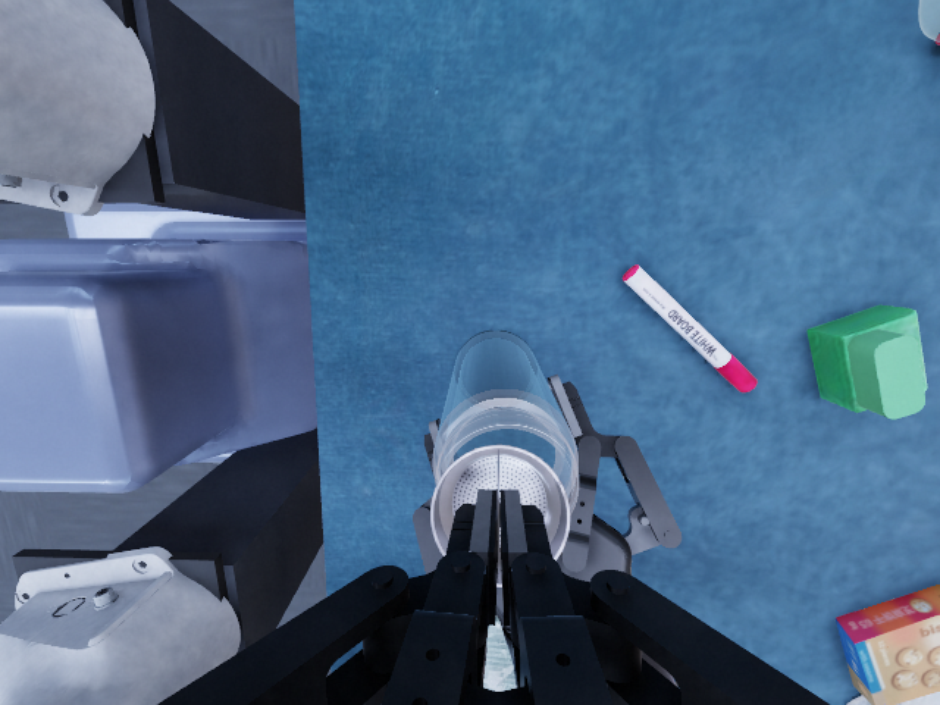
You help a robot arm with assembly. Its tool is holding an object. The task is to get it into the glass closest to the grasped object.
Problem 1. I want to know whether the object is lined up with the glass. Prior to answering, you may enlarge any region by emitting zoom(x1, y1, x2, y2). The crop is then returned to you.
zoom(390, 370, 660, 640)
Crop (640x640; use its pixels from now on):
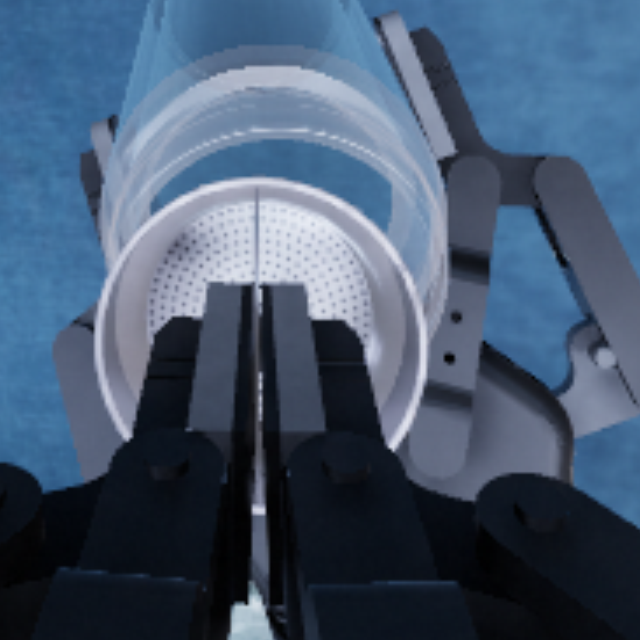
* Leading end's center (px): [258, 315]
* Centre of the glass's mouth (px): [278, 281]
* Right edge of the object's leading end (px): [385, 306]
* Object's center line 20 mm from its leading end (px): [260, 357]
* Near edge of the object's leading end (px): [247, 189]
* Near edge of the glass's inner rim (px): [265, 139]
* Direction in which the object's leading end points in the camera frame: [0.06, 0.05, 1.00]
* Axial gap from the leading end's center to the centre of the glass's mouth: 13.8 mm
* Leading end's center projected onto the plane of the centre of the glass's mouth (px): [255, 271]
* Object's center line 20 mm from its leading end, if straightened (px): [264, 393]

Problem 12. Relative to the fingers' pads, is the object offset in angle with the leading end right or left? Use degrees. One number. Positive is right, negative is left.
-1

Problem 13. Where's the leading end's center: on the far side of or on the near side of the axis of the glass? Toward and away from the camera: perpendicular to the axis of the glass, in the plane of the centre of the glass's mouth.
Near side

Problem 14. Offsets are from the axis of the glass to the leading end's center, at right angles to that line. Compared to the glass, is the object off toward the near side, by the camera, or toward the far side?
Toward the near side, 2.4 mm.

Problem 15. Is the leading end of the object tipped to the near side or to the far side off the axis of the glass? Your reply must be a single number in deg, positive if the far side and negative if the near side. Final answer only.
16

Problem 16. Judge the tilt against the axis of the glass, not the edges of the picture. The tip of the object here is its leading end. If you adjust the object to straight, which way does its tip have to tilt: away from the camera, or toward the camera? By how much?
Toward the camera, 16 degrees
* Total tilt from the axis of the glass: 16°
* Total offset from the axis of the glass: 4.6 mm
